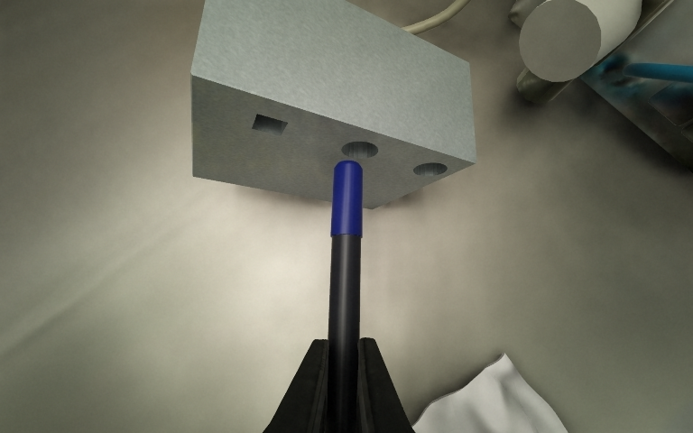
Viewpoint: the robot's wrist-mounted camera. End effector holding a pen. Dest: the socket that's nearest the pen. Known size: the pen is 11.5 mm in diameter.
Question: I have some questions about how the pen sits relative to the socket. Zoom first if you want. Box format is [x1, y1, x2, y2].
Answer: [240, 110, 430, 300]
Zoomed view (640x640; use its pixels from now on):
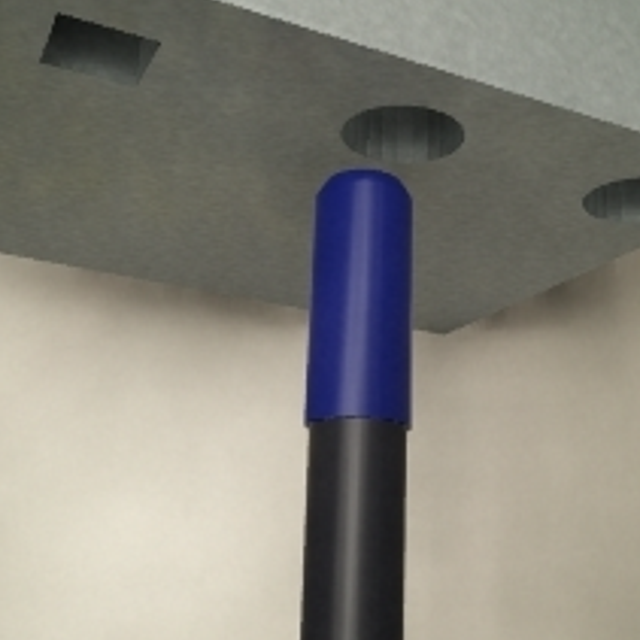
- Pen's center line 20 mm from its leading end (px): [359, 355]
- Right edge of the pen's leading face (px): [410, 187]
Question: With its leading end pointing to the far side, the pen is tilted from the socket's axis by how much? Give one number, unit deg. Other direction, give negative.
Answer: 0
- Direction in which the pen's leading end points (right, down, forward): [0.03, -0.97, 0.26]
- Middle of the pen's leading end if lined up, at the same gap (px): [400, 206]
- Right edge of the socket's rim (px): [465, 138]
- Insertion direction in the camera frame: [0.04, -0.97, 0.26]
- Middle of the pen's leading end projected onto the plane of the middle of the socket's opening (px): [367, 113]
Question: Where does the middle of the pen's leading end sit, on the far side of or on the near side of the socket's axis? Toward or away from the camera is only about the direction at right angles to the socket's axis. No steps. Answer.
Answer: Near side
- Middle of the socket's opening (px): [402, 136]
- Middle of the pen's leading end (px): [364, 186]
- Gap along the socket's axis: 9.2 mm
